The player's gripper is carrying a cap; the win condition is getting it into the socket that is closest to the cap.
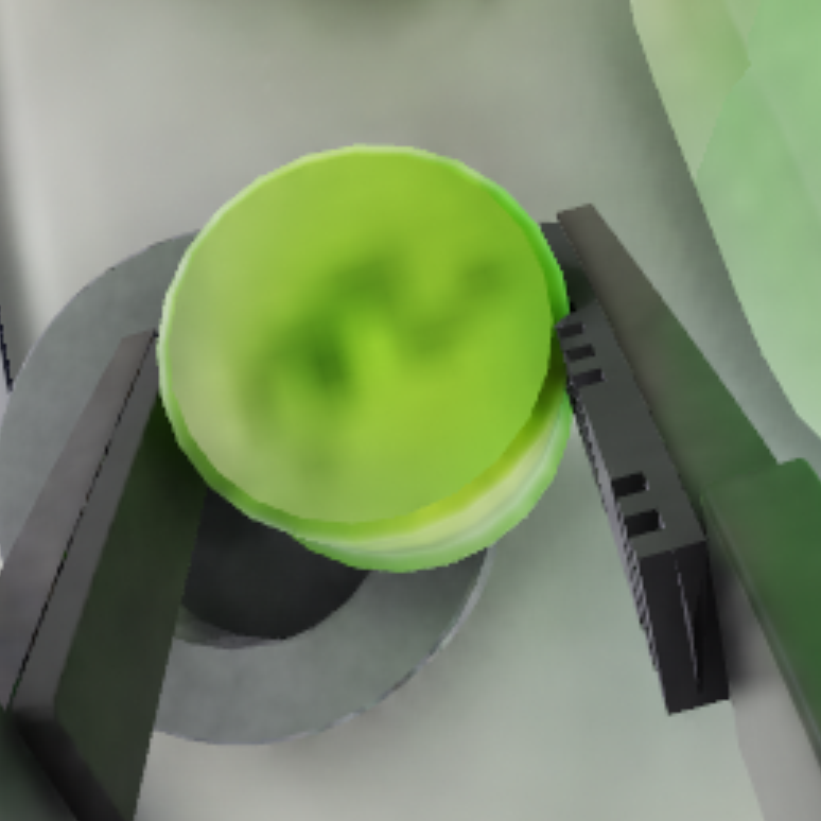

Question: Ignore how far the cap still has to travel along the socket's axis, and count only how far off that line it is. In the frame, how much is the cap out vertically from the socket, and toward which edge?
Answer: 8 mm, toward the top edge

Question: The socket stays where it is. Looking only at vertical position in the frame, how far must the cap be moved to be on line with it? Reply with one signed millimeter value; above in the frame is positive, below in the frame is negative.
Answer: -8 mm

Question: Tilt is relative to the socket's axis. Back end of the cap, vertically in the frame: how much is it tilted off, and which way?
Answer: 3°, up

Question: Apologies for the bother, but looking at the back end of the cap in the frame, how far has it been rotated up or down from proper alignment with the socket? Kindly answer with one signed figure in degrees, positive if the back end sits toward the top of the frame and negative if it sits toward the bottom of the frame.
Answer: +3°

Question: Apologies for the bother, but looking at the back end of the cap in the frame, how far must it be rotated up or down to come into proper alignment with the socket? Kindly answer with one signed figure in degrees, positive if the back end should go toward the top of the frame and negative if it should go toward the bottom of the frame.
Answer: -3°

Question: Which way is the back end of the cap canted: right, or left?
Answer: It's canted left.

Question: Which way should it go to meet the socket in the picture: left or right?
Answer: Left

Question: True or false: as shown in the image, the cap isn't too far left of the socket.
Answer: True

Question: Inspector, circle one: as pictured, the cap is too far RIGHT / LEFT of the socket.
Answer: Right
